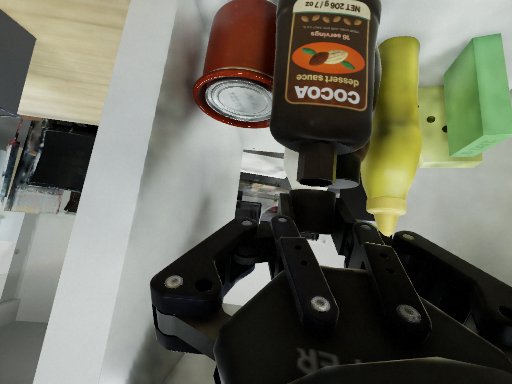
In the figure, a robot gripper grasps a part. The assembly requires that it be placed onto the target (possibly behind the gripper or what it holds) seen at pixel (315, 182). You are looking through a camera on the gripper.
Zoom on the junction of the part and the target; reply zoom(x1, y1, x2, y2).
zoom(260, 150, 360, 250)
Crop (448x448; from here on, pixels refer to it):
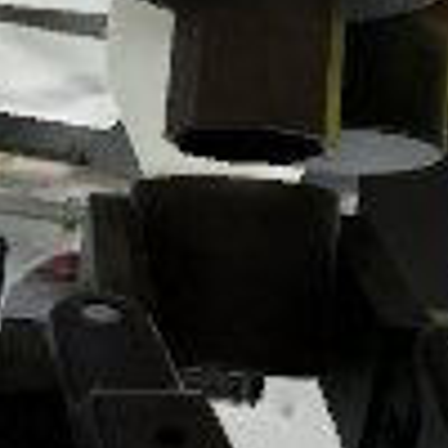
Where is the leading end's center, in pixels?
(233, 189)
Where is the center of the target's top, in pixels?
(248, 146)
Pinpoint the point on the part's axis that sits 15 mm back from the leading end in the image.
(226, 290)
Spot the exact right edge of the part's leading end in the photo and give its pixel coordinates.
(341, 195)
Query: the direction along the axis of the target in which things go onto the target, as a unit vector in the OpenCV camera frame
[0.12, -0.98, 0.18]
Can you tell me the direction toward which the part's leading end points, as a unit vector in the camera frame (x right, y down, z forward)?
[0.09, -0.99, 0.11]
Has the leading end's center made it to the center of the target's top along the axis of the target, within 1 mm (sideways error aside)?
no
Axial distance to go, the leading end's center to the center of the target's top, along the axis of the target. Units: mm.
6 mm
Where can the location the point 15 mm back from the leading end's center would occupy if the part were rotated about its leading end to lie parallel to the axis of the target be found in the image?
(225, 289)
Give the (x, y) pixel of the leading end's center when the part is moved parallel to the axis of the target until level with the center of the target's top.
(236, 147)
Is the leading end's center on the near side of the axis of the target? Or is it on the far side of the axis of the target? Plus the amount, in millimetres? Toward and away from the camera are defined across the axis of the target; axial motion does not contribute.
Unclear from this view: somewhere between 6 mm to the near side and 6 mm to the far side. A closer look or another angle would help.
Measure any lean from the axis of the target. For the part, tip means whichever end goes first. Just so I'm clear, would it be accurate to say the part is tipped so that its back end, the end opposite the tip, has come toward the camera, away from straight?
No
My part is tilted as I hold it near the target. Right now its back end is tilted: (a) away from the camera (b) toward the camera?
a
